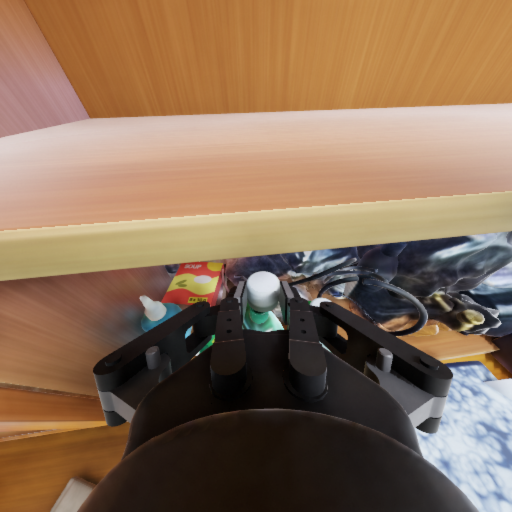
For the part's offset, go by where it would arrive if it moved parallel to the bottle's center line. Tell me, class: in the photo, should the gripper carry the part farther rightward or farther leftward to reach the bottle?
It should carry it farther leftward.

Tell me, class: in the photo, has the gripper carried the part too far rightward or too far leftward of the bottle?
It has carried it too far rightward.

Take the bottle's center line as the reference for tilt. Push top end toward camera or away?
toward

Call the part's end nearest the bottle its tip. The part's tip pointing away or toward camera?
toward

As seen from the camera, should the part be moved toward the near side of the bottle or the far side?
far
